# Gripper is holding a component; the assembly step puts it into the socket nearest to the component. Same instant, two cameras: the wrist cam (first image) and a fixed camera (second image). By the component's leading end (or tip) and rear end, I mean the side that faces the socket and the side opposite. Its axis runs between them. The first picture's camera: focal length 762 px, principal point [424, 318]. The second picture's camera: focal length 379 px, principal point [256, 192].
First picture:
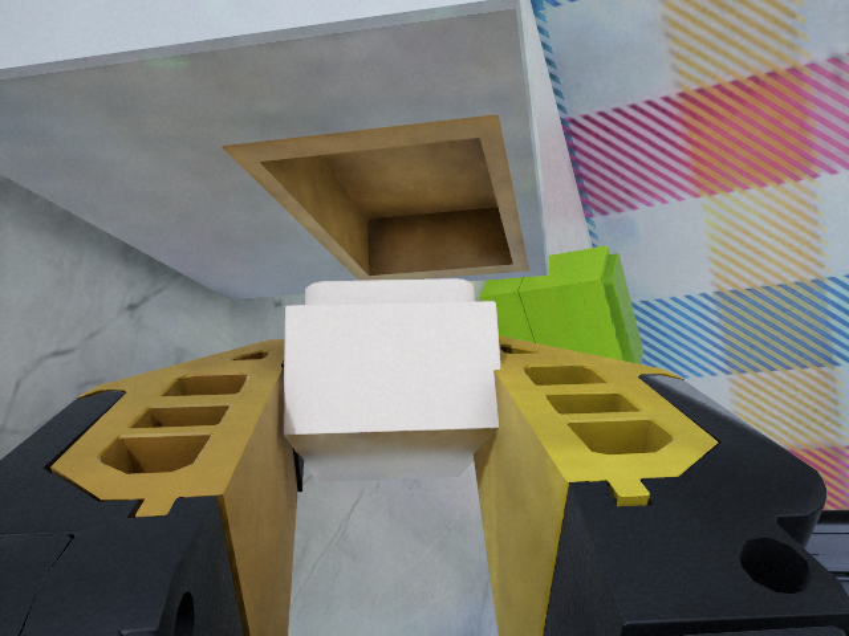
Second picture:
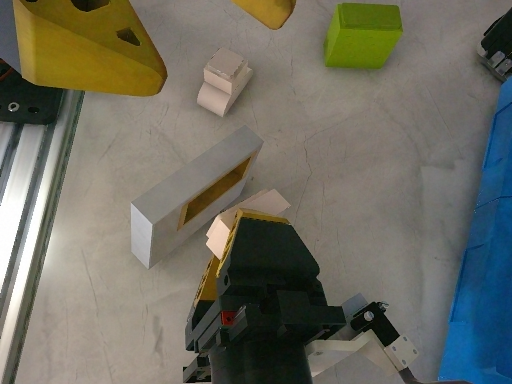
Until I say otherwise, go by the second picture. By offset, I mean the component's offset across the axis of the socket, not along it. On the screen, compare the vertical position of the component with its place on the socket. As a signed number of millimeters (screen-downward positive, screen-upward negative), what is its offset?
+1 mm
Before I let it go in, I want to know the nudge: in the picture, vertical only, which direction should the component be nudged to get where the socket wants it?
Up
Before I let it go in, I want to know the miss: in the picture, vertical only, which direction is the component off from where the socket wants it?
Down
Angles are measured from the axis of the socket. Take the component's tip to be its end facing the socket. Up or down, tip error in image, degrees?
Up 3°
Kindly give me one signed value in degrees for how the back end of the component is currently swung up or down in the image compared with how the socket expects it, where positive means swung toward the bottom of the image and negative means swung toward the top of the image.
+3°
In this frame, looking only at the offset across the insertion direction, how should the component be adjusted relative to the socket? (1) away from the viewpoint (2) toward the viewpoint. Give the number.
2
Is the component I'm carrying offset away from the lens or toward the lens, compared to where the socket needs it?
It's offset away from the lens.
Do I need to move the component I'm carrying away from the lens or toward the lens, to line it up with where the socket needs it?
I need to move it toward the lens.
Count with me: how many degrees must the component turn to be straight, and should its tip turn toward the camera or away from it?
4 degrees, toward the camera.
